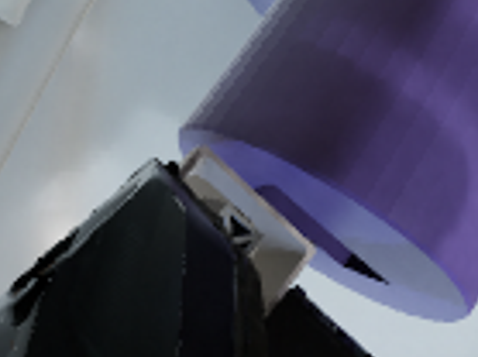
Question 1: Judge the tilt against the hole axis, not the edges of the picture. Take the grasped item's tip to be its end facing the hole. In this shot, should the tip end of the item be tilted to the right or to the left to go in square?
It should be tilted to the left.
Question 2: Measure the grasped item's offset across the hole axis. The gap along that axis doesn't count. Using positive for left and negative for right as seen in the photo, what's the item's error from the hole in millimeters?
+10.9 mm
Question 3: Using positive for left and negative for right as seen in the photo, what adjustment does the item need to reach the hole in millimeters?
-10.9 mm
